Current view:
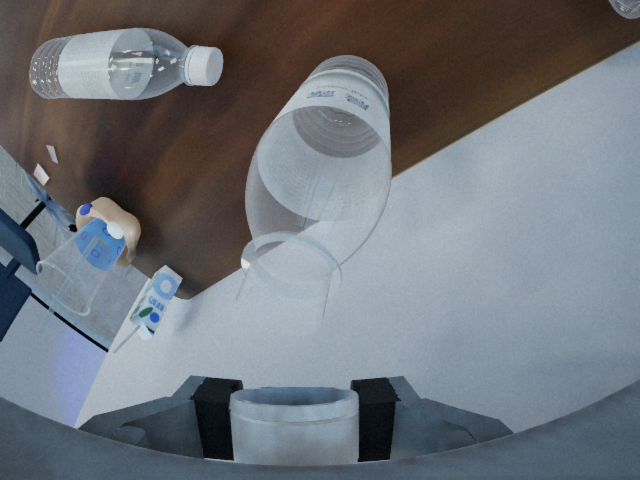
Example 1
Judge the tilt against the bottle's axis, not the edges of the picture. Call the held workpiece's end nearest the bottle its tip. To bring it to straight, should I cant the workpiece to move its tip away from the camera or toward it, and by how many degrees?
Tip away from the camera, 25°
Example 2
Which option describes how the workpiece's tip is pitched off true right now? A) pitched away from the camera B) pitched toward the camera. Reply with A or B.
B
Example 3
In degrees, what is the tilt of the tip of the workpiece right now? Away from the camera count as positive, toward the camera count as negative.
-25°
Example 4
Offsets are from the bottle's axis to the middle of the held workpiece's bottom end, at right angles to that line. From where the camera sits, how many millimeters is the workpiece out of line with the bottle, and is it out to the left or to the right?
9.4 mm, to the right
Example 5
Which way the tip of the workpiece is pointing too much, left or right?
It points too much to the left.
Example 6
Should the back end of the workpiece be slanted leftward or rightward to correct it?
It should be slanted leftward.
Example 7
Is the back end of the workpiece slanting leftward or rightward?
It slants rightward.
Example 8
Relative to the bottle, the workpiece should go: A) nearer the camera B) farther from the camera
B
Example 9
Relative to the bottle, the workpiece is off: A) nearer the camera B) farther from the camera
A
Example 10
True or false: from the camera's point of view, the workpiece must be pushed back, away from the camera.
True
